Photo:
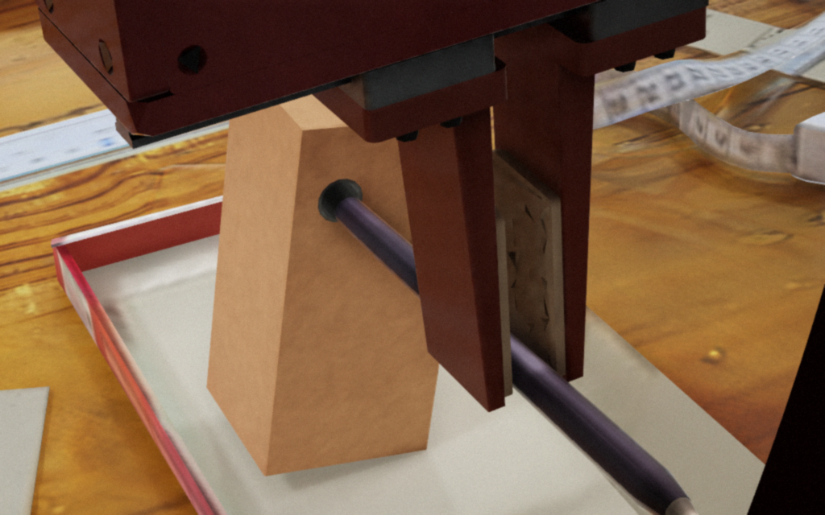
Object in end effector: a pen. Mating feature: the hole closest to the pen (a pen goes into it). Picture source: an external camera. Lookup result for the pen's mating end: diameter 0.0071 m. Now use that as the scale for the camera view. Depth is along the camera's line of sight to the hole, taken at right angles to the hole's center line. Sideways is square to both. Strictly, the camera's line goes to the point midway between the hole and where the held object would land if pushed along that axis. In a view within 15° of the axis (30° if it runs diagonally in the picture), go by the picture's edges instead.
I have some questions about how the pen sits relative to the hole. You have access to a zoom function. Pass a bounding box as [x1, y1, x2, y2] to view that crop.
[280, 140, 420, 280]
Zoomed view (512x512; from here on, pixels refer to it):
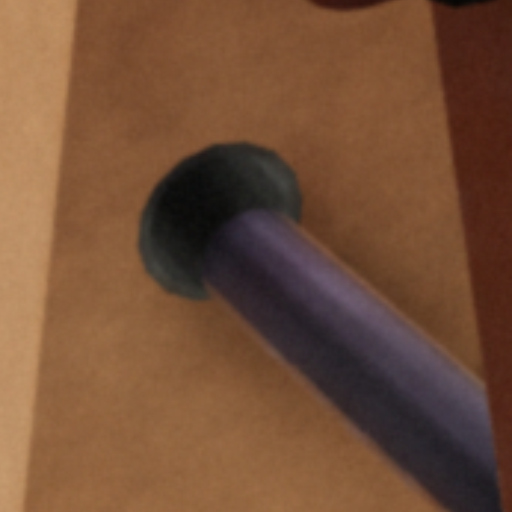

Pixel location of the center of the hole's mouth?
(220, 221)

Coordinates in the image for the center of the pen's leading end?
(242, 251)

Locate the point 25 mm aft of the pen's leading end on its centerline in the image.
(445, 434)

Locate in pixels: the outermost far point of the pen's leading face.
(272, 285)

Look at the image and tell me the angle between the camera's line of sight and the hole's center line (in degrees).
37 degrees

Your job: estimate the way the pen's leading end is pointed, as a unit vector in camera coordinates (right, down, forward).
[-0.48, -0.43, 0.77]

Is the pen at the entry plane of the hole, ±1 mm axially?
Yes

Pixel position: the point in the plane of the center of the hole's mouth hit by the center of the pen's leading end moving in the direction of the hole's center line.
(238, 246)

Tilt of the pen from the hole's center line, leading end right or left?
Left

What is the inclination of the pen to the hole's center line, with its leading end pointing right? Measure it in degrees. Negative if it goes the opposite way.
-4

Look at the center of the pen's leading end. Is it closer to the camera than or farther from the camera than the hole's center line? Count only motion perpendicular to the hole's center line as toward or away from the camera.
Farther

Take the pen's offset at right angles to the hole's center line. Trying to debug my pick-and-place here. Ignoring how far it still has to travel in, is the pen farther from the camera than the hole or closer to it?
Farther

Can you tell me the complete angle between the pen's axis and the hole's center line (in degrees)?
4 degrees
